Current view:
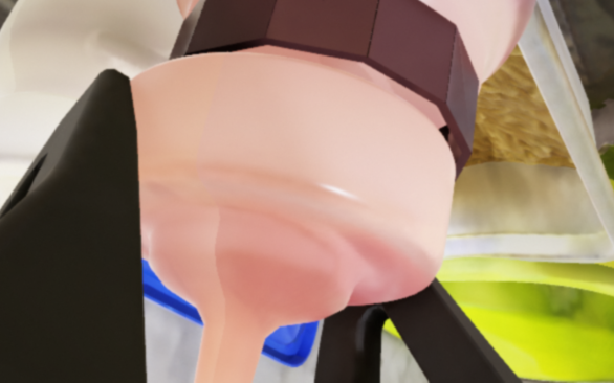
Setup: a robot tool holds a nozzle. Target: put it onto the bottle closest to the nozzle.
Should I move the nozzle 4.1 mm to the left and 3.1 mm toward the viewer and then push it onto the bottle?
No. That move goes the wrong way. Move the nozzle 4.1 mm to the right and 3.1 mm toward the viewer. Then push it straight on.
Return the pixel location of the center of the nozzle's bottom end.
(278, 155)
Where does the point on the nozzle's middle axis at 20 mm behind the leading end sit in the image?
(251, 270)
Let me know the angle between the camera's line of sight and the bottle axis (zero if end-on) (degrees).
61
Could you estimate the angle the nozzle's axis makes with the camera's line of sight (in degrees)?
63
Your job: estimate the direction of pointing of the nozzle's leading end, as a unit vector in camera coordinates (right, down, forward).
[0.20, -0.88, 0.44]
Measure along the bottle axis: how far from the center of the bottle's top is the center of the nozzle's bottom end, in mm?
1.7 mm
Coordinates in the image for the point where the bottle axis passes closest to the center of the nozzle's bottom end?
(305, 153)
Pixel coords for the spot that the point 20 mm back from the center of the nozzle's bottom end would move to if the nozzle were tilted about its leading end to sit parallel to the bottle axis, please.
(249, 270)
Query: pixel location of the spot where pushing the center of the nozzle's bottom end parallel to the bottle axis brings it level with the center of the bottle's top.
(280, 147)
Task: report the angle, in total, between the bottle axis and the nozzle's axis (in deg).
1
